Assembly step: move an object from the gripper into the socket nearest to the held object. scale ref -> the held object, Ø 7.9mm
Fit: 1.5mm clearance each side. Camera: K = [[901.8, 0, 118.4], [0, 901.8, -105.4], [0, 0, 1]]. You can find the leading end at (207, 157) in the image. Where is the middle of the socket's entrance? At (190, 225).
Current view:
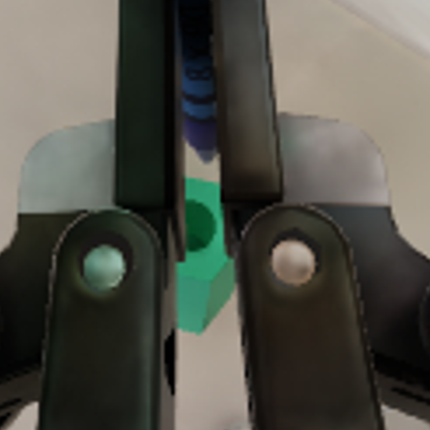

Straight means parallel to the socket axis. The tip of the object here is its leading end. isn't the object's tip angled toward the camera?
yes
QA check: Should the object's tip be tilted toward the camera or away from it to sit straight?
The tip should be tilted 5° away from the camera.
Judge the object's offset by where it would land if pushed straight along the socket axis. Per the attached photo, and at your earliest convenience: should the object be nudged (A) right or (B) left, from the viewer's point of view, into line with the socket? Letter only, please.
B
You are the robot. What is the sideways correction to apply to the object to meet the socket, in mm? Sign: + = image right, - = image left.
-1.7 mm
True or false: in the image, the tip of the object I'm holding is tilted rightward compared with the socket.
True
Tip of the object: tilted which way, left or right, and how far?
6° to the right
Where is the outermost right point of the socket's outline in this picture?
(216, 229)
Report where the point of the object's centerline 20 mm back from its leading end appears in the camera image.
(202, 98)
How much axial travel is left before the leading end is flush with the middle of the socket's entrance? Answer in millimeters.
36.2 mm
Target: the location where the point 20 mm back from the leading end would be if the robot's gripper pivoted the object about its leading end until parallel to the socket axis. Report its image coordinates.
(213, 109)
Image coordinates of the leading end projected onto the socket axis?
(197, 158)
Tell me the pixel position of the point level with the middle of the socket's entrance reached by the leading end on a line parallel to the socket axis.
(198, 224)
